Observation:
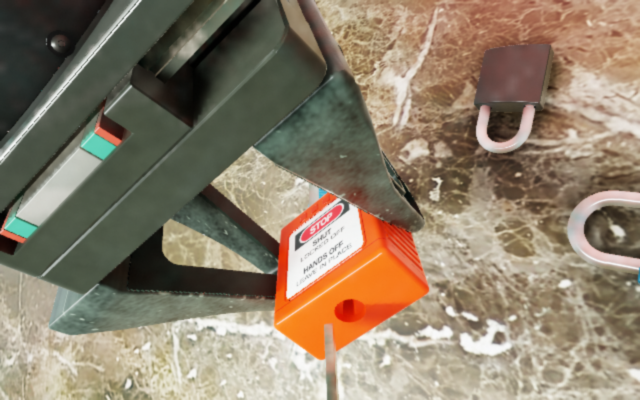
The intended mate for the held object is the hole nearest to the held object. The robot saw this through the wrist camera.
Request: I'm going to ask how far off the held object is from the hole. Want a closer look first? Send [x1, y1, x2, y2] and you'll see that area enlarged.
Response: [230, 240, 390, 400]
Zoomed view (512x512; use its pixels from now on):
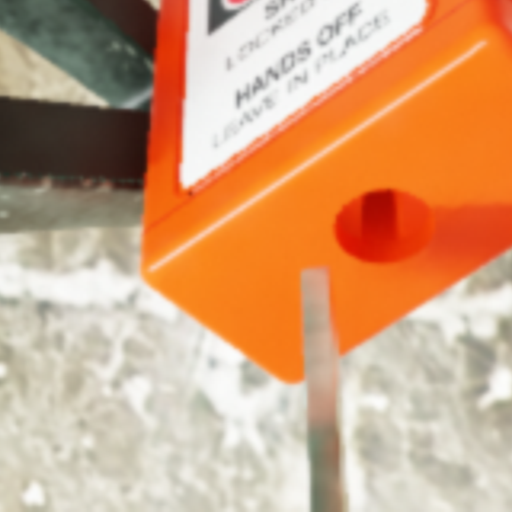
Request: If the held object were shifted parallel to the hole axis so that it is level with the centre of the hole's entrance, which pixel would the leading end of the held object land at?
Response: (315, 229)
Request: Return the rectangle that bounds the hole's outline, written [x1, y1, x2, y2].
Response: [333, 189, 435, 263]
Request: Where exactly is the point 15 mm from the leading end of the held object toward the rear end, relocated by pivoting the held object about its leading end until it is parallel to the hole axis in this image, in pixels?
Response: (327, 438)
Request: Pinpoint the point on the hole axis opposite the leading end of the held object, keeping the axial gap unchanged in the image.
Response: (390, 276)
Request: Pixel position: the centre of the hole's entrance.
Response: (384, 226)
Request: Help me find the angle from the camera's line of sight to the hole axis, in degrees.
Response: 45°
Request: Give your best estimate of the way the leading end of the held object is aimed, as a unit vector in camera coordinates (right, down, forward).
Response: [-0.02, -0.46, 0.89]
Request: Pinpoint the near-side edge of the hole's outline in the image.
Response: (381, 188)
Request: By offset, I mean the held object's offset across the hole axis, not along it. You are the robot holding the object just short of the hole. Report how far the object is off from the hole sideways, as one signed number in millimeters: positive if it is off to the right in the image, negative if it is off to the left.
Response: -5.7 mm
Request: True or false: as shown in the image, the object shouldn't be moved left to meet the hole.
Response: True
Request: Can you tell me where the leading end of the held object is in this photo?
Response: (318, 278)
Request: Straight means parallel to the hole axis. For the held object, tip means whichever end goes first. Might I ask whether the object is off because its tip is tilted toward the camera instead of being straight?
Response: No
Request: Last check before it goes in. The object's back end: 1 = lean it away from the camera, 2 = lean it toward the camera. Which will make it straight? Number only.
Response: 1
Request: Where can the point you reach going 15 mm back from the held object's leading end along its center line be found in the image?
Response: (325, 428)
